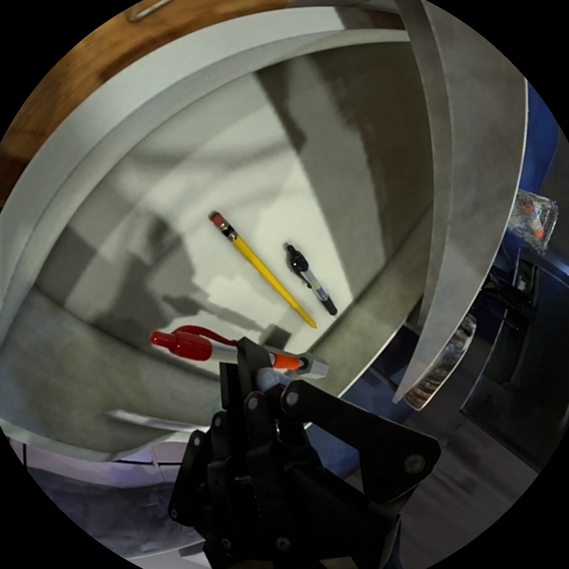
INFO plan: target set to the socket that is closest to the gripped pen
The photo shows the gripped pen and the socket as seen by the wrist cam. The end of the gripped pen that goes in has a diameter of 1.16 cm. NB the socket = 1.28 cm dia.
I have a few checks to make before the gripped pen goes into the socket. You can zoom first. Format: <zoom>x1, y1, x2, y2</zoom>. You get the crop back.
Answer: <zoom>250, 330, 350, 430</zoom>
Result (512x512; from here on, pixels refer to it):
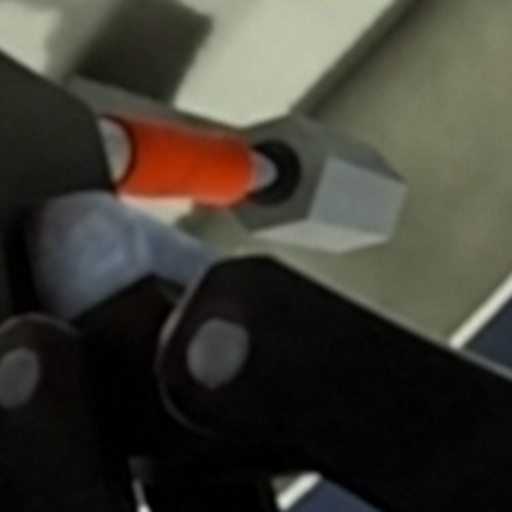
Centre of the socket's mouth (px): [269, 173]
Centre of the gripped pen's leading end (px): [264, 172]
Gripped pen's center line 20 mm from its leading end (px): [215, 167]
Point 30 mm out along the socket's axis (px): [184, 146]
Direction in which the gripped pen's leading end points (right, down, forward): [0.46, 0.36, 0.81]
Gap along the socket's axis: 0.14 cm
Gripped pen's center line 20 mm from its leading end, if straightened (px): [209, 155]
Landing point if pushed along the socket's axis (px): [268, 173]
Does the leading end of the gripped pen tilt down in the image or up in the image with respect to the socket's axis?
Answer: Up
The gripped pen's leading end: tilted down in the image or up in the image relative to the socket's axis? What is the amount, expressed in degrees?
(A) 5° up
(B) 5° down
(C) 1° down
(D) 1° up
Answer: A
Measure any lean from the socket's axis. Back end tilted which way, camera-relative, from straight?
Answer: Toward the camera.
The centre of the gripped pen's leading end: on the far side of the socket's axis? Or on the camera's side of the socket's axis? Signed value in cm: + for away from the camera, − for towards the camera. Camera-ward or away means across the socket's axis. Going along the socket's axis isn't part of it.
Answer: +0.02
